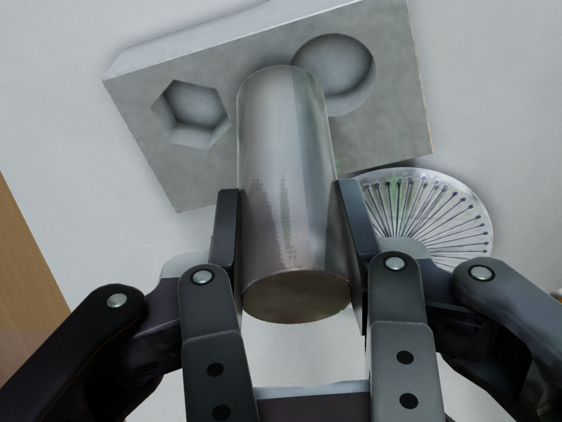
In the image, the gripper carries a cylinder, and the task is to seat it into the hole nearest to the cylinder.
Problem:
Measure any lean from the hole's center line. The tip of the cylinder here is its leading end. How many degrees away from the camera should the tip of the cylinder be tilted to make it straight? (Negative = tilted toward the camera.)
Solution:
15°

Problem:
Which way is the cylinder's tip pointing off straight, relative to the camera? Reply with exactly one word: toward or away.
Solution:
toward

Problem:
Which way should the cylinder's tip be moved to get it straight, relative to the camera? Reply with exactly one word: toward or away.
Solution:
away

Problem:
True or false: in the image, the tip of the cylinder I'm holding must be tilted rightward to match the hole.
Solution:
True

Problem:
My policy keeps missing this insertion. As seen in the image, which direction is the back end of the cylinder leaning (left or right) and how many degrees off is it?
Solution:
Right, 6 degrees

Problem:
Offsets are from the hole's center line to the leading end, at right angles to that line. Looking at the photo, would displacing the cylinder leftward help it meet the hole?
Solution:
No

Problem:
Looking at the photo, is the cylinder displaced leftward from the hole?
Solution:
Yes

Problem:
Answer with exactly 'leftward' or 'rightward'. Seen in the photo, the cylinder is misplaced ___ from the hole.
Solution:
leftward

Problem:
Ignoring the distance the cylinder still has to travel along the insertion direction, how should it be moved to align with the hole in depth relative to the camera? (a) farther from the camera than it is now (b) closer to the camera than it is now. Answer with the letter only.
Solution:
b
